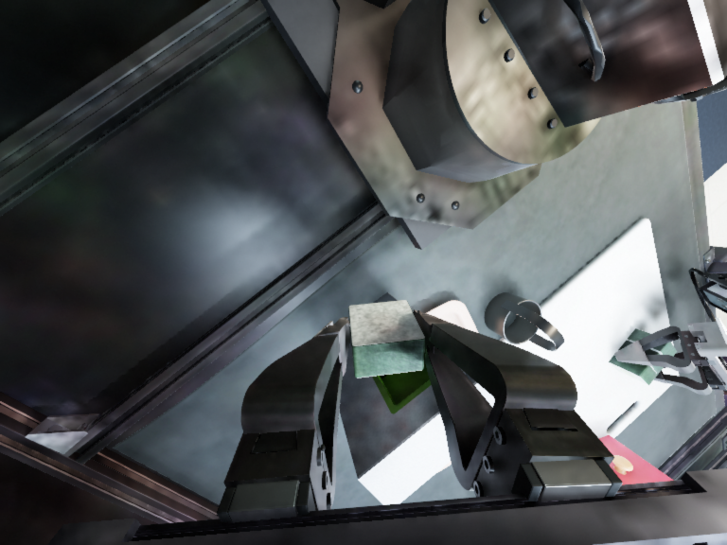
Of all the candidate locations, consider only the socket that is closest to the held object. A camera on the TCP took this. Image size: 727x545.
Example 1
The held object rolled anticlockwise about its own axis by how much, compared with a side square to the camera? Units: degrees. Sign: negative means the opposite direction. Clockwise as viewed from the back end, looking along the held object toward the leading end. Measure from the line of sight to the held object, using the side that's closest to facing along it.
+9
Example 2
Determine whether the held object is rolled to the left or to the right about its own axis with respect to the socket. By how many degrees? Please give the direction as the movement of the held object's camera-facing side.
Left, 14 degrees
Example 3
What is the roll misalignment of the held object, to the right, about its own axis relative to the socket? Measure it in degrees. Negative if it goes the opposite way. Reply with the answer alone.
-14
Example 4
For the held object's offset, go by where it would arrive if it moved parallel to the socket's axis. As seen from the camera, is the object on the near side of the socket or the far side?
near
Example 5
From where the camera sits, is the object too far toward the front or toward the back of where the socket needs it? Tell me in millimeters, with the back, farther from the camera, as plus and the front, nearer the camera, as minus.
-10.4 mm
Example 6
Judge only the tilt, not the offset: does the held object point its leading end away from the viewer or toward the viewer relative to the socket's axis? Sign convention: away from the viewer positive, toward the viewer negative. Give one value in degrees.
+9
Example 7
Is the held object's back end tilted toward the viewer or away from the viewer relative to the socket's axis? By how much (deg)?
Toward, 9 degrees
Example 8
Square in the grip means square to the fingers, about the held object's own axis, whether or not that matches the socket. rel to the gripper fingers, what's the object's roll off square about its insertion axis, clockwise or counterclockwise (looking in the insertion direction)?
counterclockwise
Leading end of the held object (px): (383, 350)
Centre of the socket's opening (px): (405, 367)
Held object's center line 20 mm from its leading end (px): (382, 321)
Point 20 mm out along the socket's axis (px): (391, 347)
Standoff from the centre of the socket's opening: 29.5 mm
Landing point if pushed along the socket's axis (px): (406, 382)
